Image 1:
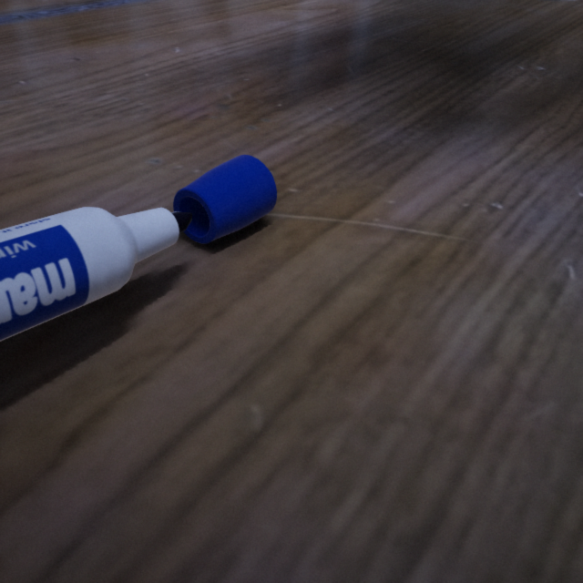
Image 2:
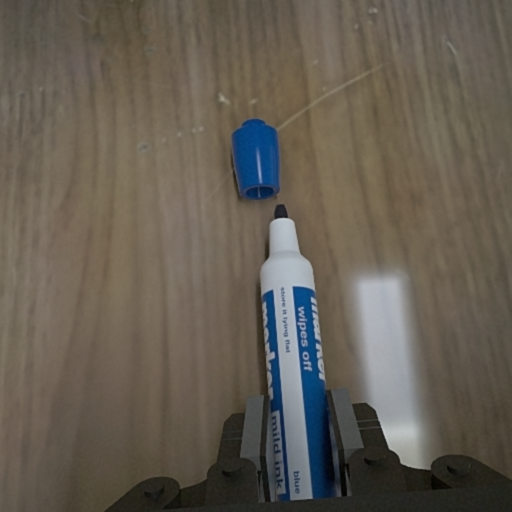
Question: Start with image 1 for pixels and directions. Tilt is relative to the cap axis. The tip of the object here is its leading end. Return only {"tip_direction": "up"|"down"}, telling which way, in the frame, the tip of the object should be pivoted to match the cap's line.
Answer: {"tip_direction": "up"}
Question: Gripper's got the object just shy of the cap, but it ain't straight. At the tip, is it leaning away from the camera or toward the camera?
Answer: Away
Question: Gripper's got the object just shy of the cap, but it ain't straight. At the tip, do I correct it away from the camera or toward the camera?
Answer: Toward
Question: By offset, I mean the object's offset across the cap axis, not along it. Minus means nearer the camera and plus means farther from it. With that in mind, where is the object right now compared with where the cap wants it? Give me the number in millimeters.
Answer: -8 mm
